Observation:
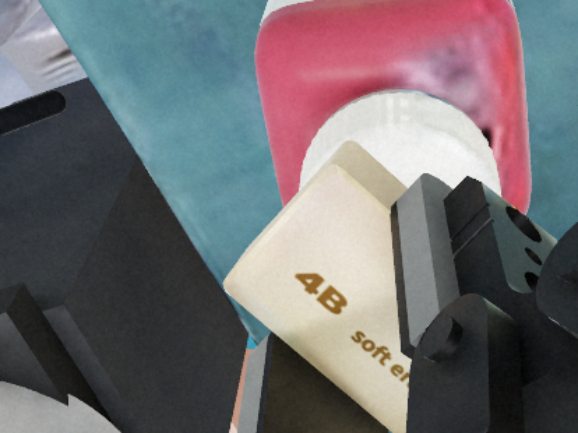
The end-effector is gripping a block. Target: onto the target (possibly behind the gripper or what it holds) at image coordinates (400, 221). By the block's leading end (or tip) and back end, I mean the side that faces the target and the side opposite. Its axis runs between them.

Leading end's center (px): (398, 288)
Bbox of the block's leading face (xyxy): [239, 135, 558, 425]
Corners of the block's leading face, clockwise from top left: (349, 135), (558, 324), (442, 425), (239, 253)
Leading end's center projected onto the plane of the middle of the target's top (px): (396, 183)
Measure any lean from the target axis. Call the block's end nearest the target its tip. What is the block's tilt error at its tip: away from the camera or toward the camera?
The tip is off by 7° away from the camera.
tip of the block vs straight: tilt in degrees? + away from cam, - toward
+7°
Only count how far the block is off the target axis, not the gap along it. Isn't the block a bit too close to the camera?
Yes
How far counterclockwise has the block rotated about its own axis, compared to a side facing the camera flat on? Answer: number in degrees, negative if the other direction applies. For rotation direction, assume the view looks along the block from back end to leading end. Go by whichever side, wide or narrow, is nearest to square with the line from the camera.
-25
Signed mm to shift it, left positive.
-0.6 mm
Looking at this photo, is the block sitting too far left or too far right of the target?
It's sitting too far left.
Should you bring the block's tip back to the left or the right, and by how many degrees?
The left, 9°
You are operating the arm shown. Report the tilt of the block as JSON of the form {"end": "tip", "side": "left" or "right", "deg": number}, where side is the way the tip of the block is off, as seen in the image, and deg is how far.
{"end": "tip", "side": "right", "deg": 9}
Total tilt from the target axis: 11°
